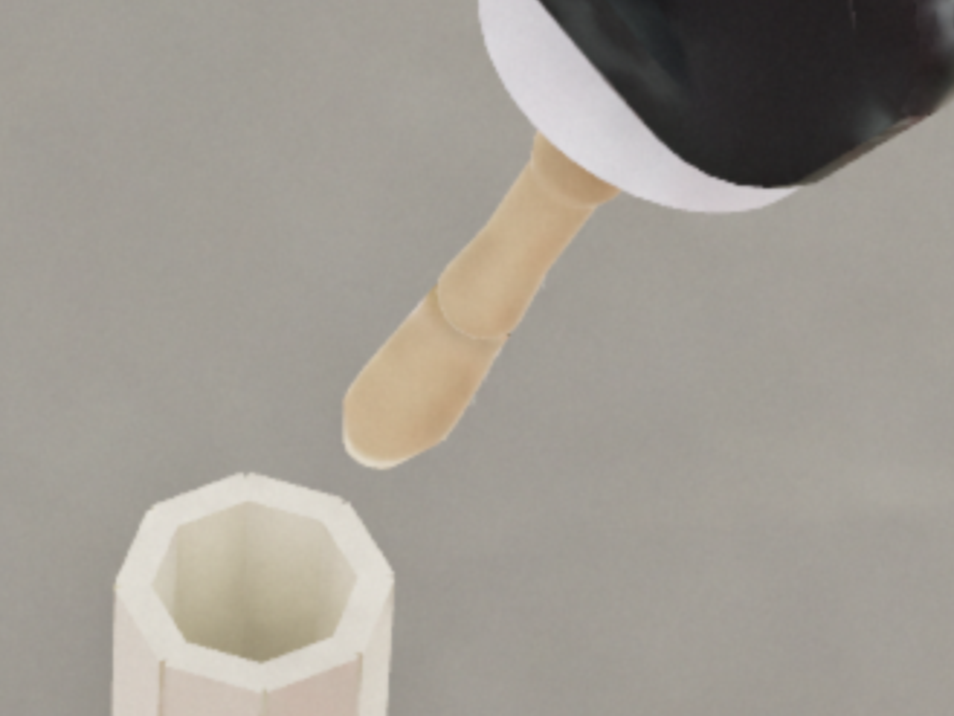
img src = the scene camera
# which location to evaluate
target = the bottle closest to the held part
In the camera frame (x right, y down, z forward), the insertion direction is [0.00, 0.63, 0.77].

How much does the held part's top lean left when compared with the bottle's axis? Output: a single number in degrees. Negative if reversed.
-21.6
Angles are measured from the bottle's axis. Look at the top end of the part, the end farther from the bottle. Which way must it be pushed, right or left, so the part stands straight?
Left
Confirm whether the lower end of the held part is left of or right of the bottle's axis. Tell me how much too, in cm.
0.44 cm right
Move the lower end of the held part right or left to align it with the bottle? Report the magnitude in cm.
0.44 cm left
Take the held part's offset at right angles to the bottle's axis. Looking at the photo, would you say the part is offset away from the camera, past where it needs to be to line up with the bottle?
Yes
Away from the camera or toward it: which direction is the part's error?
Away from the camera.
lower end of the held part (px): [371, 449]
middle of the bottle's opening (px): [253, 581]
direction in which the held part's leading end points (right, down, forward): [-0.37, 0.56, 0.74]
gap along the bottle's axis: 0.41 cm
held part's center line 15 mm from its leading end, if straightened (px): [385, 206]
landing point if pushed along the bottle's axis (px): [367, 512]
